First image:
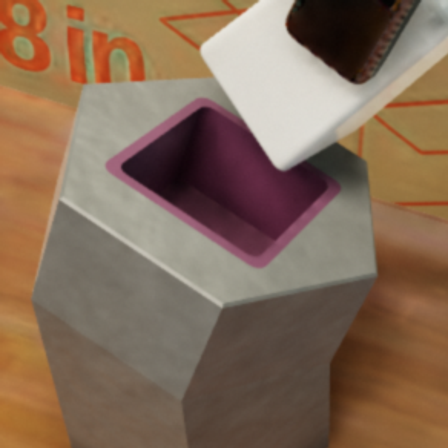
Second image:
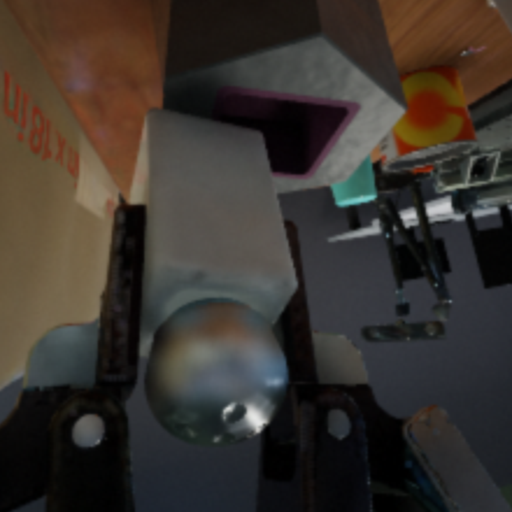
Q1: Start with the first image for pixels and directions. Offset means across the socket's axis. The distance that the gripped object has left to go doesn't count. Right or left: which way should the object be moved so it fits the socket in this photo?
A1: left
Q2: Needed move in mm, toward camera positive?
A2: 25.1 mm
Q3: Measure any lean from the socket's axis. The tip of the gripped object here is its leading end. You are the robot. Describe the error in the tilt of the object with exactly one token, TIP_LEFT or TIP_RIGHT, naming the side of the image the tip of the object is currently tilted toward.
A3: TIP_LEFT
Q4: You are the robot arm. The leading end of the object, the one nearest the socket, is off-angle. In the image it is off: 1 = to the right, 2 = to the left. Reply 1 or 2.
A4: 2
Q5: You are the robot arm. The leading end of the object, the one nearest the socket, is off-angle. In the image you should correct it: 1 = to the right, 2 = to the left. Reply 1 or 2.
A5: 1
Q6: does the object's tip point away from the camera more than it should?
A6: yes
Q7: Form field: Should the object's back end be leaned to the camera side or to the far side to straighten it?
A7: The back end should be leaned 10° to the far side.
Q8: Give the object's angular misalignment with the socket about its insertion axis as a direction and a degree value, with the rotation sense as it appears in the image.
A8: clockwise 8 deg
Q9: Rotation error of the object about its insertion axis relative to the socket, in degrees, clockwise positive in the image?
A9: +8
